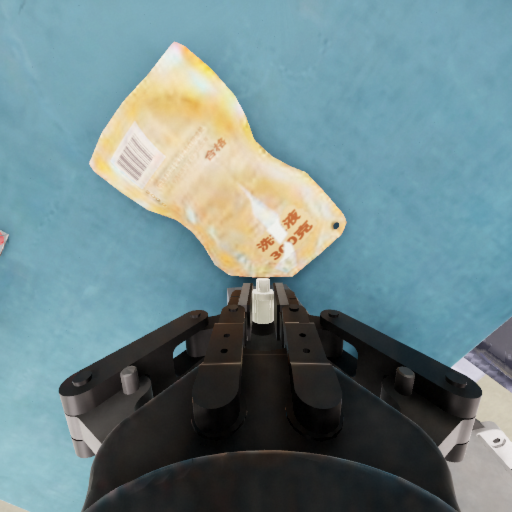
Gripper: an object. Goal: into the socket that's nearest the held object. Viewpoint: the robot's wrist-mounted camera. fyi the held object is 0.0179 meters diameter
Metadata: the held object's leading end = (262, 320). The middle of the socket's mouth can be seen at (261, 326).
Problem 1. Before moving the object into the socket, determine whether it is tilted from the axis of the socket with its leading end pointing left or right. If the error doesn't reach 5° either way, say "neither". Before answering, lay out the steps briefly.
Leading end at (262, 320)
20 mm back along its center line: (263, 291)
If it were straight, that would be at (263, 293)
The difference has a component of 0.4 px left
At about 1.52 px/mm, that's 0.4 / 1.52 = 0.3 mm
Its back end leans asin(0.3 / 20) = 1° that way, so its leading end points right
Answer: neither
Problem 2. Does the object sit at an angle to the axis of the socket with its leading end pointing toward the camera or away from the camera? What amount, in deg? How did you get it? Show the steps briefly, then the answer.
If it were straight, the object would be seen about 57° from end-on
It's seen about 71° from end-on
Its back end leans 71 - 57 = 14° away from the camera, so its leading end points toward the camera
Answer: 14° toward
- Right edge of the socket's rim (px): (276, 327)
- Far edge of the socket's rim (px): (262, 319)
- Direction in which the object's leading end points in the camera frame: [-0.01, 1.00, 0.06]
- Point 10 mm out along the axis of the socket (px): (262, 313)
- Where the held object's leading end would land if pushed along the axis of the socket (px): (262, 325)
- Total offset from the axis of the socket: 2.1 mm
